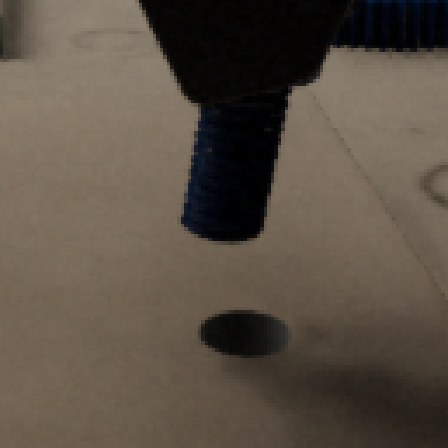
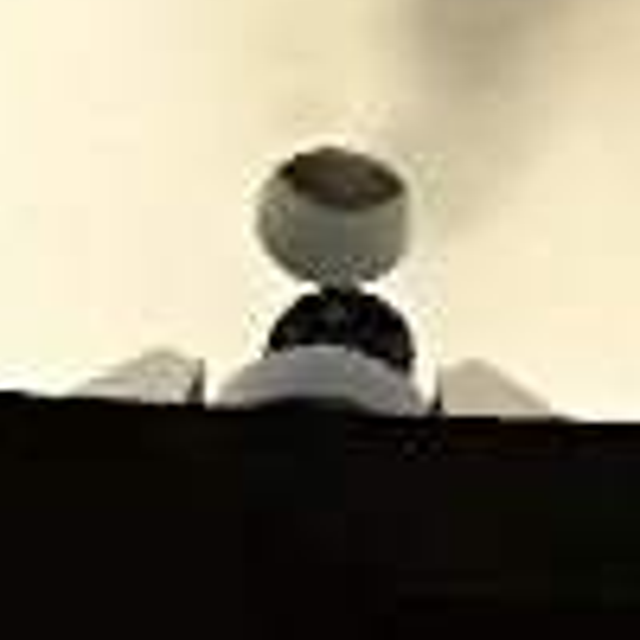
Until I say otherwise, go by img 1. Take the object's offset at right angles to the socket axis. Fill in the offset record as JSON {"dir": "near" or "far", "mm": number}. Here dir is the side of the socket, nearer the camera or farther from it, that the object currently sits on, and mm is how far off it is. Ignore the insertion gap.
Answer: {"dir": "near", "mm": 0.7}

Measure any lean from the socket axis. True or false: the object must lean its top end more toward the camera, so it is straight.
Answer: False

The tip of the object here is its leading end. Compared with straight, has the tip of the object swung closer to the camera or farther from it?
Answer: farther

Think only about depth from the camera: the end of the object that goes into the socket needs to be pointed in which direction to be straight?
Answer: Toward the camera

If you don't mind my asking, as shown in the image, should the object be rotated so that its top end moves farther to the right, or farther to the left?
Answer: Its top end should move 8° farther to the left.

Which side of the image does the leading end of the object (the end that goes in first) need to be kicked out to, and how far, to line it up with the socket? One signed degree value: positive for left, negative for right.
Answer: -8°

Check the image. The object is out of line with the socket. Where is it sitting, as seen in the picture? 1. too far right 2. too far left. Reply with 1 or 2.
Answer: 2

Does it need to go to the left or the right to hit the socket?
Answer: right

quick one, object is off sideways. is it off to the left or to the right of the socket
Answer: to the left
